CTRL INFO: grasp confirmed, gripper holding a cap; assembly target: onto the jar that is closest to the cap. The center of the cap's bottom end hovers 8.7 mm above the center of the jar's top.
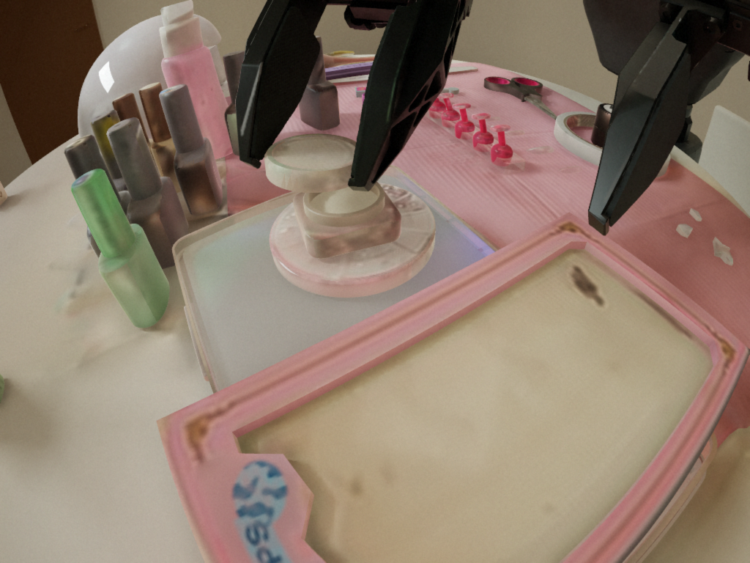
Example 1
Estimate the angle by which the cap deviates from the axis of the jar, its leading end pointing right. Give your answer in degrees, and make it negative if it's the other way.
-6
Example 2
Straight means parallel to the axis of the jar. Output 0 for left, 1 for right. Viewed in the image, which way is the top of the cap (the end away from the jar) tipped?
1
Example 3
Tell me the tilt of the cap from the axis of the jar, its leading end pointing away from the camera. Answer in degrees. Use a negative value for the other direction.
0
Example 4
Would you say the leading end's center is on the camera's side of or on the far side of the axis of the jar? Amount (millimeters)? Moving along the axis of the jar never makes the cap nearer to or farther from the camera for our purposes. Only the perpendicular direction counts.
3.1 mm to the far side
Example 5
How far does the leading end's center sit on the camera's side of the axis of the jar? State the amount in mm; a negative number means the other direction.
-3.1
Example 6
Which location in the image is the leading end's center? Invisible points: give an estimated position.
(315, 169)
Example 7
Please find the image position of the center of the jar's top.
(343, 194)
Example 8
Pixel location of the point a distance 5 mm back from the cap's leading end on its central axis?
(315, 154)
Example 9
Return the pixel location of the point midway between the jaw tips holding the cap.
(299, 178)
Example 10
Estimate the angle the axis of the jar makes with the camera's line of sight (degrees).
59
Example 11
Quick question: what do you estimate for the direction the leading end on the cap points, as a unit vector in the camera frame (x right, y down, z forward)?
[-0.07, 0.73, 0.68]
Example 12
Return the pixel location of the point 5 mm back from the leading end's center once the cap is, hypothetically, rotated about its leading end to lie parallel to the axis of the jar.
(313, 155)
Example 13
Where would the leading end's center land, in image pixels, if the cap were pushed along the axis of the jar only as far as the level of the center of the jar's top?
(318, 192)
